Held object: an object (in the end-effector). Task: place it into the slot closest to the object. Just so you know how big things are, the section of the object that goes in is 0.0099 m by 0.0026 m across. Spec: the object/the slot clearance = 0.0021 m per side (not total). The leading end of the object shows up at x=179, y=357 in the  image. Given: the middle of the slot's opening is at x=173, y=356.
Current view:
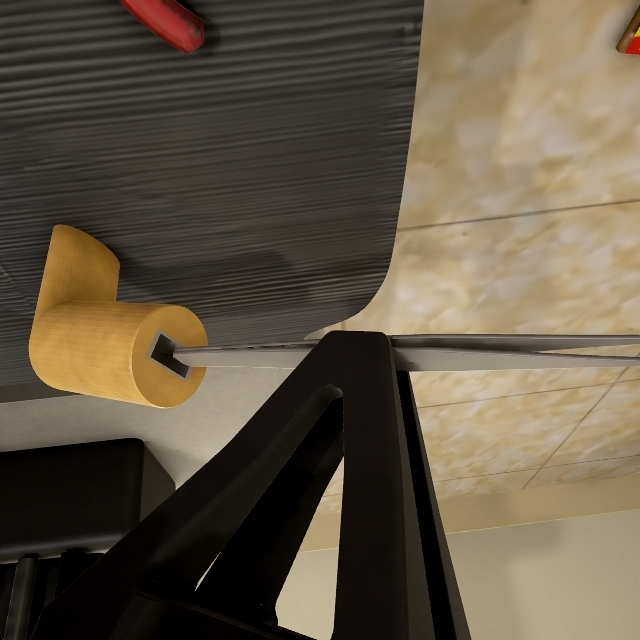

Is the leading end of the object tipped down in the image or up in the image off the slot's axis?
down

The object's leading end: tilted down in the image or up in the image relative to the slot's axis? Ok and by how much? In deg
down, 5.5 degrees

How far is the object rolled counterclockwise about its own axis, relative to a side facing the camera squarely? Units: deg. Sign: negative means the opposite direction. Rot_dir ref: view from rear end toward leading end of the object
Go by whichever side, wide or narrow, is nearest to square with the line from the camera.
-27.1

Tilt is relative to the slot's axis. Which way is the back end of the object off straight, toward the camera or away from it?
Away from the camera, by 2.6°.

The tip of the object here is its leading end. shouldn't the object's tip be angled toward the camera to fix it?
no

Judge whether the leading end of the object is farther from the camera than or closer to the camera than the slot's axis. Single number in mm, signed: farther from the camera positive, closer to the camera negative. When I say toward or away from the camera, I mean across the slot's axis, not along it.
1.6

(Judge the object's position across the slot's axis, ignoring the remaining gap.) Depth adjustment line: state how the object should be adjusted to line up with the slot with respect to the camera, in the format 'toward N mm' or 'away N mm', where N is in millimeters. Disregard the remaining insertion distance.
toward 1.6 mm
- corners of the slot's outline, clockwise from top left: x=160, y=333, x=193, y=355, x=184, y=378, x=150, y=357
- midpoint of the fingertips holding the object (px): x=369, y=345
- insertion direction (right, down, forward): [-0.85, -0.04, 0.52]
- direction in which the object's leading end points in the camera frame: [-0.88, 0.04, 0.47]

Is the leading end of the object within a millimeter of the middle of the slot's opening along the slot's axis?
yes
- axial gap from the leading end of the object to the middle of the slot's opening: 0.6 mm
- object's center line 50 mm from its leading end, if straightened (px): x=338, y=374
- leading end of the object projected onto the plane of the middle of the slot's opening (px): x=177, y=356
